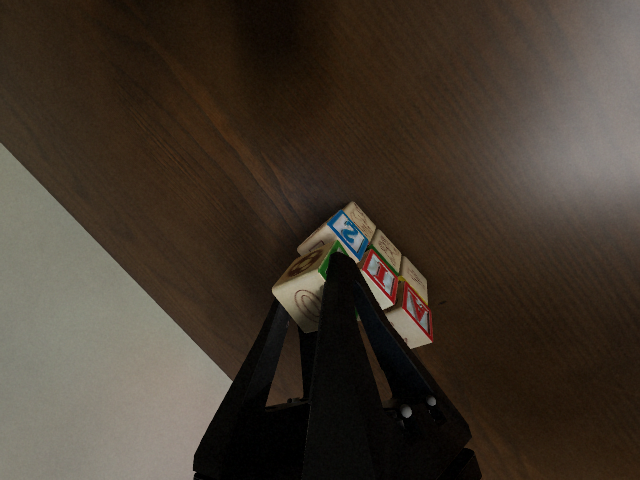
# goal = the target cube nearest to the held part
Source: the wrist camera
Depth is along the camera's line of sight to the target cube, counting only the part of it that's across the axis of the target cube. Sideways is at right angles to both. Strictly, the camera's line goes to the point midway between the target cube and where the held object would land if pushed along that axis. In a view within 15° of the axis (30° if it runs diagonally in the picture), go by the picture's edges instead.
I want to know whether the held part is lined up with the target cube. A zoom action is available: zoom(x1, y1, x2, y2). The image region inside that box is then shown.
zoom(270, 200, 420, 350)
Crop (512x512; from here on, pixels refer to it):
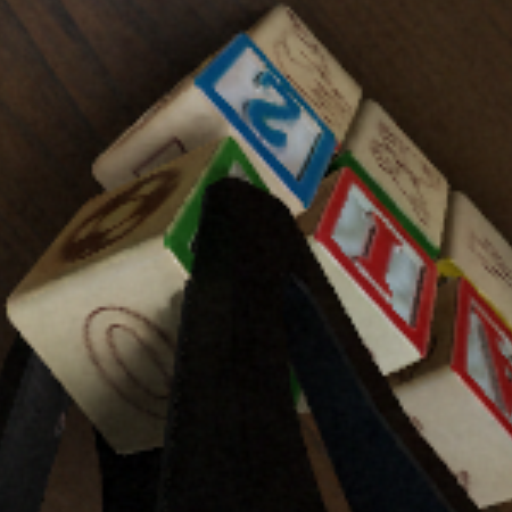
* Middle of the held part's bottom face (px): (206, 237)
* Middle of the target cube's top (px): (191, 190)
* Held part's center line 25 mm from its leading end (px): (152, 338)
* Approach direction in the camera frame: [0.37, -0.41, 0.83]
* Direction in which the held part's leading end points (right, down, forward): [0.34, -0.45, 0.83]
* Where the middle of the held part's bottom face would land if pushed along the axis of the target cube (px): (225, 207)

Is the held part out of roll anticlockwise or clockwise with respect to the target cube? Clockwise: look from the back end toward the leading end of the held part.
Clockwise

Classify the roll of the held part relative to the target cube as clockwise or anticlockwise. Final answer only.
Clockwise

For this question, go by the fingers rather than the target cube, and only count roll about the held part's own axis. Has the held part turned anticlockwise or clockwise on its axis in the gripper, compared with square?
Clockwise

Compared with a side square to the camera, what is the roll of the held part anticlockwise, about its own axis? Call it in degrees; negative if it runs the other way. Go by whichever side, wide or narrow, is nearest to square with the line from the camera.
-33

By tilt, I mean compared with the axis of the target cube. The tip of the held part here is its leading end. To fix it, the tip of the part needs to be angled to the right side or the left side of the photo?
It needs to be angled to the right side.

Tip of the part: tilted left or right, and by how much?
Left by 3°
